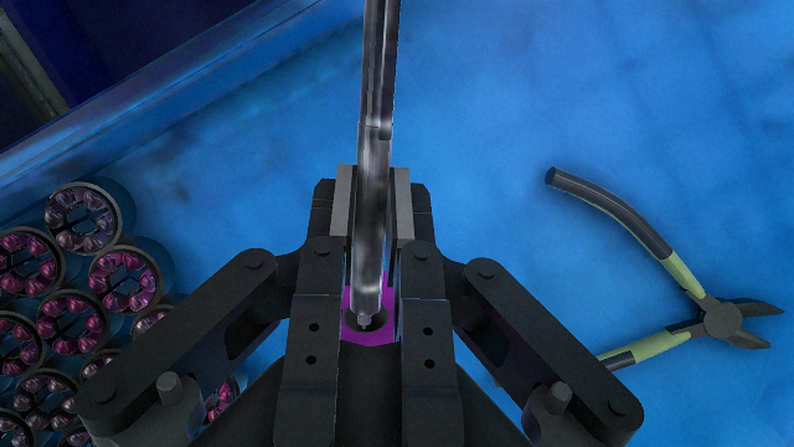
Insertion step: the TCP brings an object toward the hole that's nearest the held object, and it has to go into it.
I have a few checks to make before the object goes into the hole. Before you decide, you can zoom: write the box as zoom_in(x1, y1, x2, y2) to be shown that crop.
zoom_in(300, 240, 450, 390)
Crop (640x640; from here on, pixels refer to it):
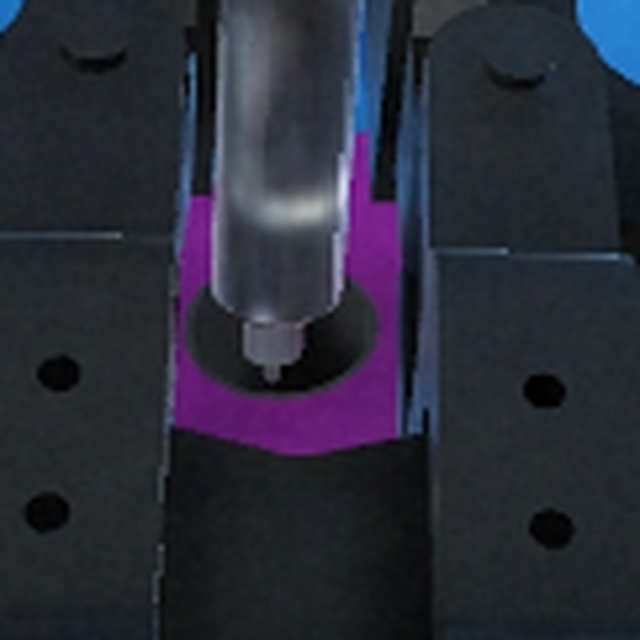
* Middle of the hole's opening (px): (280, 326)
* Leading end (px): (270, 380)
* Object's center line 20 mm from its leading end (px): (281, 192)
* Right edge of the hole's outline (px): (371, 323)
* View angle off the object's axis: 54.3°
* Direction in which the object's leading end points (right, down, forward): [-0.07, 0.90, 0.42]
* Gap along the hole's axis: 0.2 cm
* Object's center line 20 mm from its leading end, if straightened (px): (266, 221)
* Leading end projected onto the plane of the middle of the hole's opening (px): (271, 393)
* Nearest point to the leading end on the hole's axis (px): (280, 312)
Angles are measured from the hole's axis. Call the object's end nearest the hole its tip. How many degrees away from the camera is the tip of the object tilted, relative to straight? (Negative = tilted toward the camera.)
-11.6°
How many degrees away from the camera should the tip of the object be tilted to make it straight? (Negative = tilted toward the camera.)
11.6°
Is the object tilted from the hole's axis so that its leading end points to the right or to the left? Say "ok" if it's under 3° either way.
Left
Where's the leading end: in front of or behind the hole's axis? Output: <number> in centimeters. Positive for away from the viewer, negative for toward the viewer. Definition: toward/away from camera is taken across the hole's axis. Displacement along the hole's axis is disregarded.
-0.8
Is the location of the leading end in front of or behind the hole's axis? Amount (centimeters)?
0.8 cm in front
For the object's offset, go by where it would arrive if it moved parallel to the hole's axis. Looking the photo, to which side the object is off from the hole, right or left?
Left
